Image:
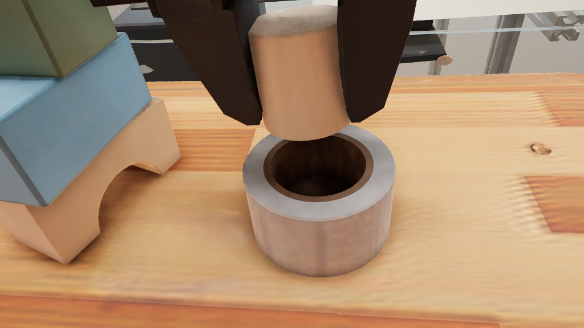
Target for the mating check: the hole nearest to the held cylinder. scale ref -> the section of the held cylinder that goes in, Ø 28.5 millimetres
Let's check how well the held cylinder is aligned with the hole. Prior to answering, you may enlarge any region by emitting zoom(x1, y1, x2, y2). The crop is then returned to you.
zoom(220, 10, 480, 270)
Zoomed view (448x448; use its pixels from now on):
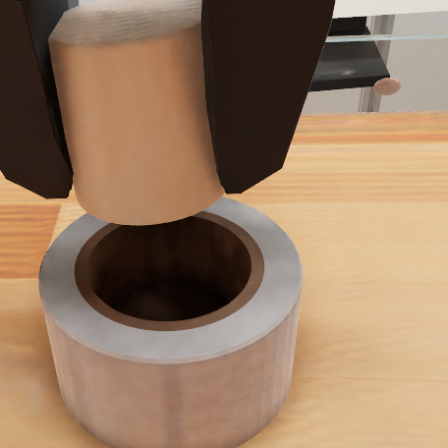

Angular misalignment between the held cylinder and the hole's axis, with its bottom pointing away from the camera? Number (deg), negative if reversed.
-5

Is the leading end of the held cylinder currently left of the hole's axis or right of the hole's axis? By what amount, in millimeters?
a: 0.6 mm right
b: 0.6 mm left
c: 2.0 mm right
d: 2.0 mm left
d

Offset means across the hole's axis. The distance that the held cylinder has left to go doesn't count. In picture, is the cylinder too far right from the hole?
No

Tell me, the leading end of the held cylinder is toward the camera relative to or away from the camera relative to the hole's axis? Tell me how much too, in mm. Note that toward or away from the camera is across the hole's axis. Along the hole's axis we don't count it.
away, 8.4 mm

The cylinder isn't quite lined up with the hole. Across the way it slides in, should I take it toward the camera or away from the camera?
toward

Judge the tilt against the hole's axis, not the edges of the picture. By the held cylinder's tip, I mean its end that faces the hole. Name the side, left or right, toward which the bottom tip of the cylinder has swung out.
right
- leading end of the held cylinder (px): (152, 185)
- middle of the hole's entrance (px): (168, 263)
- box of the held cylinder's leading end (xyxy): [76, 150, 231, 227]
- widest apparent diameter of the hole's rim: 165 px
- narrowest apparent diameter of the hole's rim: 106 px
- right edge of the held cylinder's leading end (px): (230, 175)
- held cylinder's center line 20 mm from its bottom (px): (138, 79)
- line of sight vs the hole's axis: 50°
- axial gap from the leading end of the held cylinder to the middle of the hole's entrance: 11.6 mm
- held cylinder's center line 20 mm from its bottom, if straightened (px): (146, 83)
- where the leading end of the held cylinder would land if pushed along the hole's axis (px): (156, 235)
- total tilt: 6°
